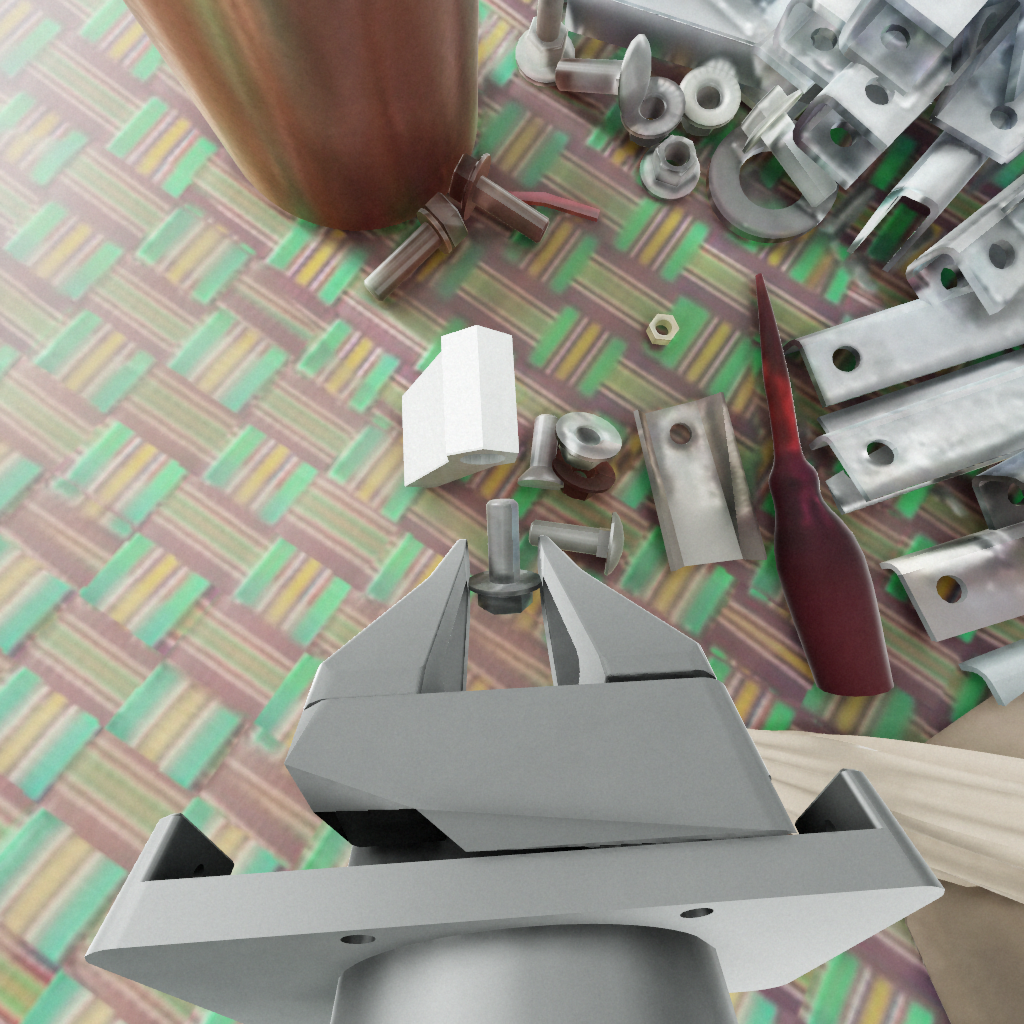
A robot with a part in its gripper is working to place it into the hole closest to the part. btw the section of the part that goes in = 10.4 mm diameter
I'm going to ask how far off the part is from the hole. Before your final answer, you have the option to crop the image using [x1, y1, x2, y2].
[380, 450, 600, 670]
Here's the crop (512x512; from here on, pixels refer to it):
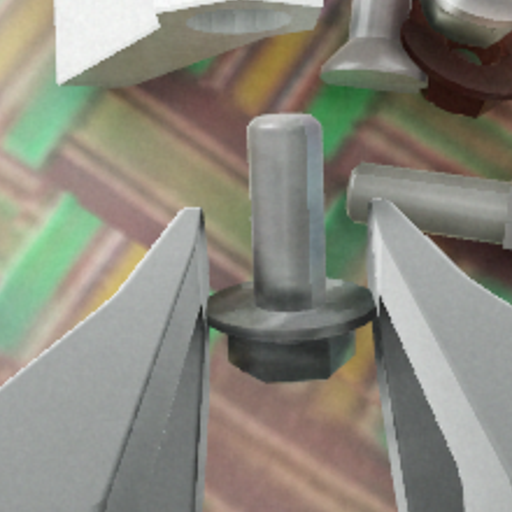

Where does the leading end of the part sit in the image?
[284, 116]

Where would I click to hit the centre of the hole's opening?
[239, 21]

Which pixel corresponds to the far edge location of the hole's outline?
[240, 33]

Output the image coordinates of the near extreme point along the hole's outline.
[237, 8]

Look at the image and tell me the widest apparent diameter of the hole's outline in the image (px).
105

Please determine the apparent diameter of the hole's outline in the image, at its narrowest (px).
25

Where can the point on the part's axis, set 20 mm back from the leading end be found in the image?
[288, 256]

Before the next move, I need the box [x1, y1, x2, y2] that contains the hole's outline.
[186, 8, 291, 33]

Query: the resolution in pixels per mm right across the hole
7.4

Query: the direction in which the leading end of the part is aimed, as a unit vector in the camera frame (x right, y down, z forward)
[-0.03, -0.99, -0.15]

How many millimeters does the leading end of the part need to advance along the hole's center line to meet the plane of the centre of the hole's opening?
12.7 mm

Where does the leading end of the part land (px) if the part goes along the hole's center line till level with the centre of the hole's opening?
[279, 27]

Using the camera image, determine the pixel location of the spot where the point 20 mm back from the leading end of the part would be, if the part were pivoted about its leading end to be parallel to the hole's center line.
[292, 261]

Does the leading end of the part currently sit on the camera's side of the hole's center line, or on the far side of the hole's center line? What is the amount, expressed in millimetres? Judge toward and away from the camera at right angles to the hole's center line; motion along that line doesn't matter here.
4.7 mm to the far side

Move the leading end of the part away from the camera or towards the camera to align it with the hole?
towards

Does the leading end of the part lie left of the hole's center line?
no

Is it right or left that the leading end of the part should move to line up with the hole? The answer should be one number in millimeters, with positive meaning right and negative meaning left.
-5.5

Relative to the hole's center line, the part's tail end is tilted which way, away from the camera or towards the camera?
away
